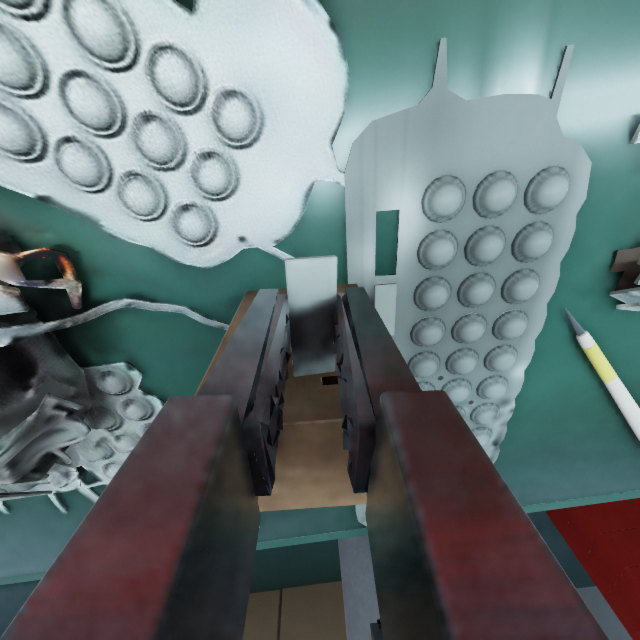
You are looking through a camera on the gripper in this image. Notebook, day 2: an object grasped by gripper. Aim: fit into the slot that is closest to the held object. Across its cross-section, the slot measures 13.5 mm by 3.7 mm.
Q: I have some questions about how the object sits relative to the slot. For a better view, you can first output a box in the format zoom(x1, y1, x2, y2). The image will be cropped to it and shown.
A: zoom(240, 220, 470, 450)
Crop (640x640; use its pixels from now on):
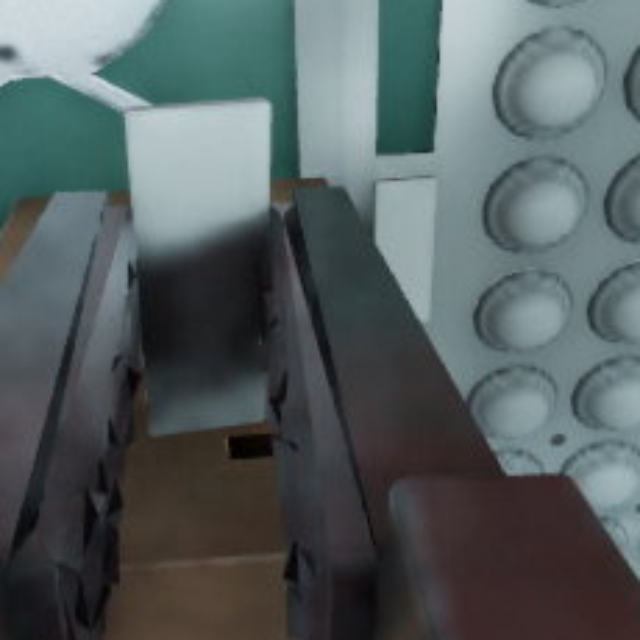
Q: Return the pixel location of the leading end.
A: [207, 425]
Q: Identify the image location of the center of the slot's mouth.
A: [289, 443]
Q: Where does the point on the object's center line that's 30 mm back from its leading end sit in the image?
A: [198, 129]
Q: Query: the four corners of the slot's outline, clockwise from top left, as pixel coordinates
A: [224, 436], [351, 427], [357, 450], [225, 460]
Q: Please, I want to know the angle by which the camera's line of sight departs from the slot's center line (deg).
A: 49.5°
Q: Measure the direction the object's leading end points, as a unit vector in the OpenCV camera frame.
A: [0.01, 0.87, 0.50]
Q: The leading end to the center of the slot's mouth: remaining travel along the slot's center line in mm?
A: 5.9 mm
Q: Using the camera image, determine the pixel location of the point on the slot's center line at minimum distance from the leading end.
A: [287, 398]
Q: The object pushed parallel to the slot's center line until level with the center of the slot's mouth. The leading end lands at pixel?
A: [211, 471]
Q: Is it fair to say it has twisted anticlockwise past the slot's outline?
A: Yes
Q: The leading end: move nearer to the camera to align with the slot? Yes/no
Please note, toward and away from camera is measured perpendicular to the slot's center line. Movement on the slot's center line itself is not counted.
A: No
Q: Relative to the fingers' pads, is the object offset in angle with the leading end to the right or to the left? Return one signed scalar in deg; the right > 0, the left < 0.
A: 0.1
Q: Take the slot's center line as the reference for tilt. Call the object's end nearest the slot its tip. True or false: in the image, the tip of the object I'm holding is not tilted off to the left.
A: False
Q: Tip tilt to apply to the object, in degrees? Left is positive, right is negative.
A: -3.1°
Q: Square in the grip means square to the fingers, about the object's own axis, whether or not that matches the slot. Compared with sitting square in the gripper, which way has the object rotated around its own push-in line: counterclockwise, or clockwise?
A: It has rotated counterclockwise, by 9.7 degrees.
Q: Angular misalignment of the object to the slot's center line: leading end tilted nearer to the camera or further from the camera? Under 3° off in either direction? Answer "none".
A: none
